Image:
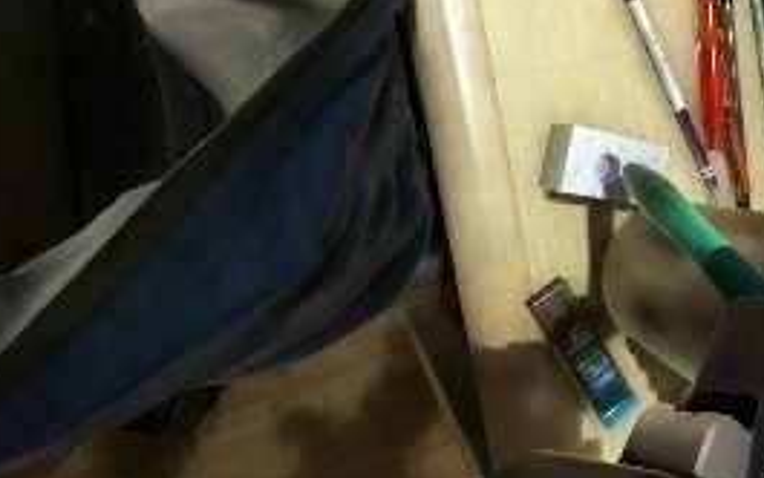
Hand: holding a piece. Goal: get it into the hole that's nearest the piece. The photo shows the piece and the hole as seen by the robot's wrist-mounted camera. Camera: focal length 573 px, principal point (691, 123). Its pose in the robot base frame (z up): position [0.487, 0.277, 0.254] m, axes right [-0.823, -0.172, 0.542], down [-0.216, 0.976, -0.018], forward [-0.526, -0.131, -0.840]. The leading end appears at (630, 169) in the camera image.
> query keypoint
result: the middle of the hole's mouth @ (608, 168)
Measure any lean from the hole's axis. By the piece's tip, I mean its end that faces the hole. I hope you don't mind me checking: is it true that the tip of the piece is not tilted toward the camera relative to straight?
Yes
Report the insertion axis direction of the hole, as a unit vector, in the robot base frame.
[0.00, 0.00, -1.00]
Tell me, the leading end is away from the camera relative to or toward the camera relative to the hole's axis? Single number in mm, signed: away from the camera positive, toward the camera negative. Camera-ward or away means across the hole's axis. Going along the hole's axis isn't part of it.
+0.1
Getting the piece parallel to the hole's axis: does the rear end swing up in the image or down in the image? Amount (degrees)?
up, 14.3 deg
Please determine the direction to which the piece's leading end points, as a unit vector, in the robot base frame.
[-0.13, -0.26, -0.96]
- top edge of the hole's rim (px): (609, 153)
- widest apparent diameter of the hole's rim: 29 px
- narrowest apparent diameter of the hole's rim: 27 px
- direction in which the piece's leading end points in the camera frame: [-0.37, -0.21, 0.91]
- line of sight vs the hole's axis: 24.7 deg
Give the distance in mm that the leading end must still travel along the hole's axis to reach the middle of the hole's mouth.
Hard to tell at this size: roughly 14 to 40 mm. A closer look would settle it.
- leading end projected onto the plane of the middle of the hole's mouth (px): (608, 167)
